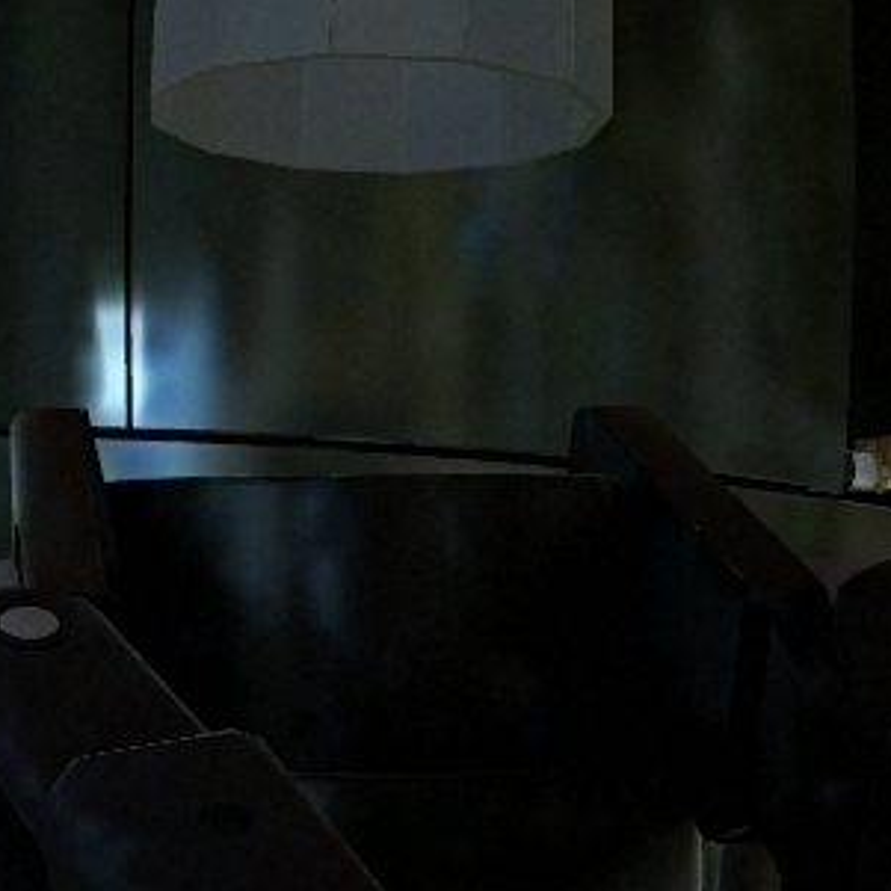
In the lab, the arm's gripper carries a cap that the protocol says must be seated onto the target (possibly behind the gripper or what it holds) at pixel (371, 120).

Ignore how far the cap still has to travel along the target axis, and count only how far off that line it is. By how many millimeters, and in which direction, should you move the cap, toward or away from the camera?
4 mm toward the camera

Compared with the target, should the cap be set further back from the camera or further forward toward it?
Further forward

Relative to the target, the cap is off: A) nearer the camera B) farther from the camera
B

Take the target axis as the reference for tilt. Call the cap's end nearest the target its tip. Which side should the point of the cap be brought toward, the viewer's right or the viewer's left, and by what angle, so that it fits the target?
The viewer's right, 5°

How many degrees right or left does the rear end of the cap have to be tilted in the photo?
5° left.

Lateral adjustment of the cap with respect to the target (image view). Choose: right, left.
Right

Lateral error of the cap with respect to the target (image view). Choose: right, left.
Left

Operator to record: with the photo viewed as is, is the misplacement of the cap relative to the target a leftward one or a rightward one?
Leftward
